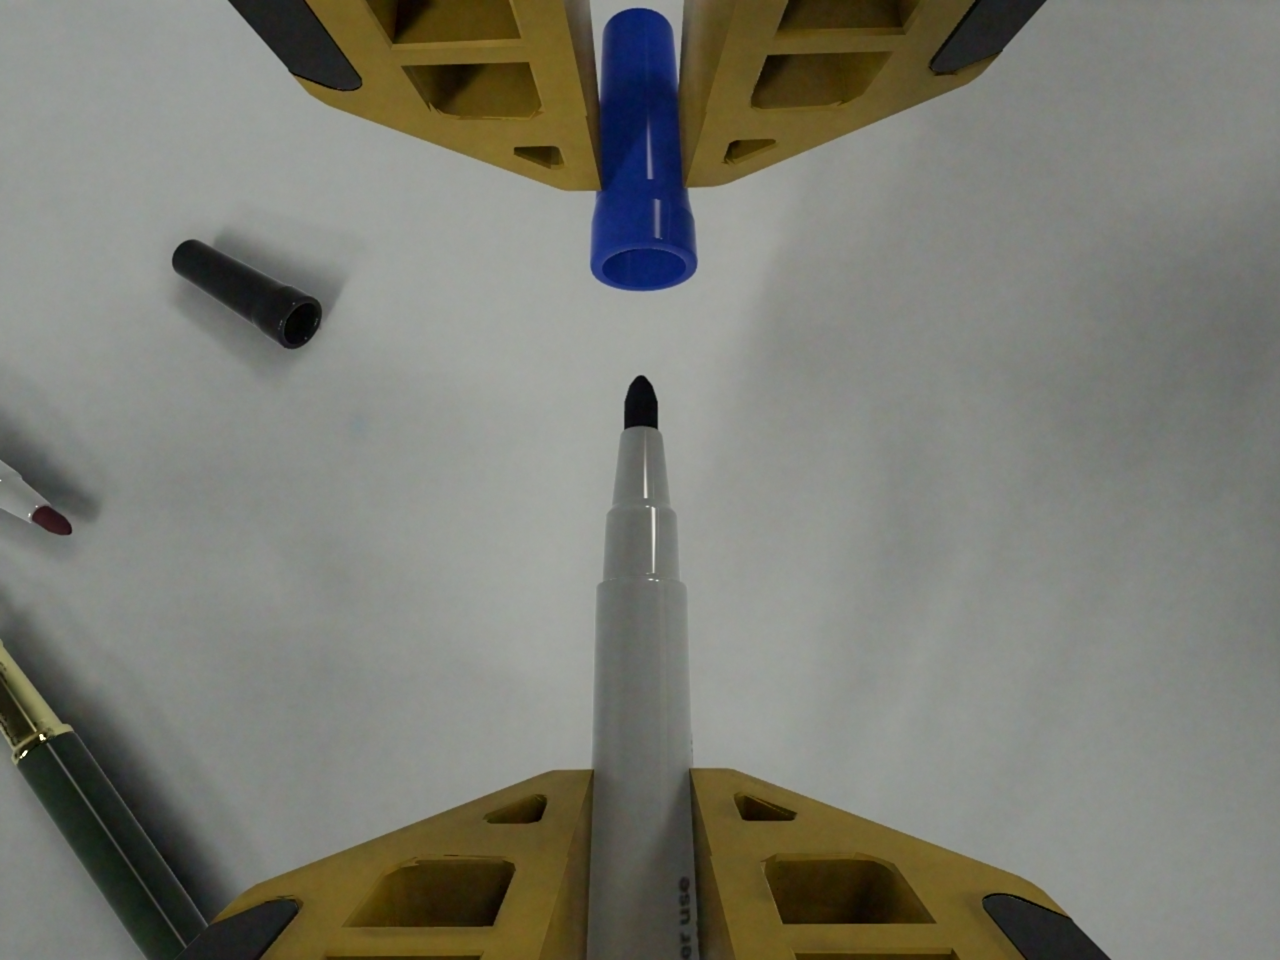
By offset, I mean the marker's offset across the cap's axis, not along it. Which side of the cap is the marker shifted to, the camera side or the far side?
The far side, 8 mm.

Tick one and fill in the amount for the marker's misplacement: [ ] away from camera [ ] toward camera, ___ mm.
Away from camera, 8 mm

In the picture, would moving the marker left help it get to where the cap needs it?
No

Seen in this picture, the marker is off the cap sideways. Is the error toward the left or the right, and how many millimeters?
Toward the left, 1 mm

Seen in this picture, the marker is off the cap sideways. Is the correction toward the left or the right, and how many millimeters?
Toward the right, 1 mm

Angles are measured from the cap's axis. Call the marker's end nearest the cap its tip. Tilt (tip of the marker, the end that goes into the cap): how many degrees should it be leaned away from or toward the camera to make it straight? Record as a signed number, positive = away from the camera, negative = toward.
-9.1°
